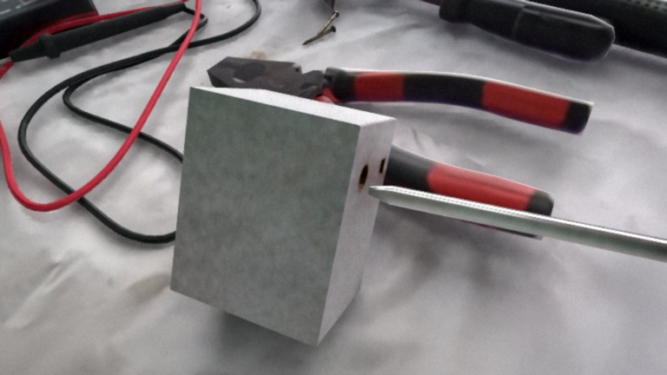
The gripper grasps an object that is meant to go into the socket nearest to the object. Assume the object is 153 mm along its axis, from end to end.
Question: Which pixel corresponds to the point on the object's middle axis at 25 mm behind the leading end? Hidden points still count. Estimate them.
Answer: (465, 210)
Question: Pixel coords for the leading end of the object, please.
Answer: (369, 190)
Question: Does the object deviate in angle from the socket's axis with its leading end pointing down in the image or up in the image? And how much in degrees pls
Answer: 4° down
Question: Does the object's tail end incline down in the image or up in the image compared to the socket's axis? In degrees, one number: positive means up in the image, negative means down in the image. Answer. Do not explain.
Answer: 4
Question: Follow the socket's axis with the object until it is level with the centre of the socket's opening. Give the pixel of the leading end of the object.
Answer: (360, 187)
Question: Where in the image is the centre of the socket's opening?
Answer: (363, 177)
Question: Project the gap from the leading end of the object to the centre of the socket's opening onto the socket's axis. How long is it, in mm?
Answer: 3 mm
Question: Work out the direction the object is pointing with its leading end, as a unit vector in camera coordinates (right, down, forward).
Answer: [-0.92, -0.19, 0.35]
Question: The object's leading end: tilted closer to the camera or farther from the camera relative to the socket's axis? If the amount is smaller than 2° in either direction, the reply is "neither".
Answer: farther
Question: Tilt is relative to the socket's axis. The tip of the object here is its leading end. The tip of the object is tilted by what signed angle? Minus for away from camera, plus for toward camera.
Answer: -3°
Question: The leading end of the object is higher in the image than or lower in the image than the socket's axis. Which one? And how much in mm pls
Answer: 3 mm lower
